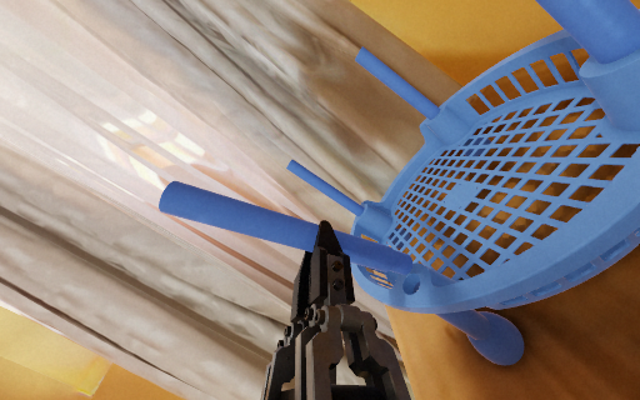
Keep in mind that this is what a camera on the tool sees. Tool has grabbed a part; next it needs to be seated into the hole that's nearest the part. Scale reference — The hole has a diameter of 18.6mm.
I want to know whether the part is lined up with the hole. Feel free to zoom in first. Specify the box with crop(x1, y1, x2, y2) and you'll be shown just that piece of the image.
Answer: crop(320, 190, 460, 330)
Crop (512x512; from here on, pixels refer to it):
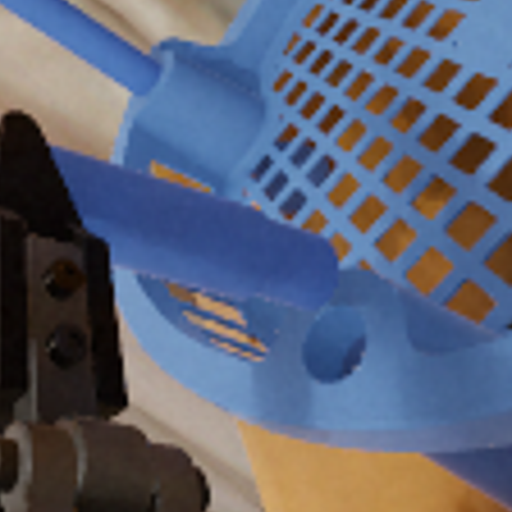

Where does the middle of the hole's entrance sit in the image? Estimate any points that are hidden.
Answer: [333, 343]

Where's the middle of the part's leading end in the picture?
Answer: [313, 271]

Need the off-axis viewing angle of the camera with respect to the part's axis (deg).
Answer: 48

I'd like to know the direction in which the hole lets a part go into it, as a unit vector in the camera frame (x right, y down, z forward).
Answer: [0.83, 0.55, 0.12]

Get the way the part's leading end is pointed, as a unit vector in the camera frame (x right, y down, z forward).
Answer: [0.91, 0.32, 0.26]

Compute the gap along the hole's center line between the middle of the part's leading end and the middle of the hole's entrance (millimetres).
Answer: 12

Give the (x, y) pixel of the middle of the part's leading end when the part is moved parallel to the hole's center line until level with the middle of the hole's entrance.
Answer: [351, 296]

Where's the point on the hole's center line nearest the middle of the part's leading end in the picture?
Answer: [294, 318]

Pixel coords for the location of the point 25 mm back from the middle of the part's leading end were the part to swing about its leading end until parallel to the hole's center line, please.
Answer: [230, 217]

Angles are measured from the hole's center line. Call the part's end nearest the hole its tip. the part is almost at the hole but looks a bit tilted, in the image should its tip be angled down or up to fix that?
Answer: its tip should be angled down.

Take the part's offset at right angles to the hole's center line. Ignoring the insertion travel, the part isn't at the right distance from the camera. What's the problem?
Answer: It's too far from the camera.

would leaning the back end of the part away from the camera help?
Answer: yes

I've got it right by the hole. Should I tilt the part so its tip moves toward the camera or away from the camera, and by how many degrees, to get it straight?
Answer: Tip toward the camera, 7°
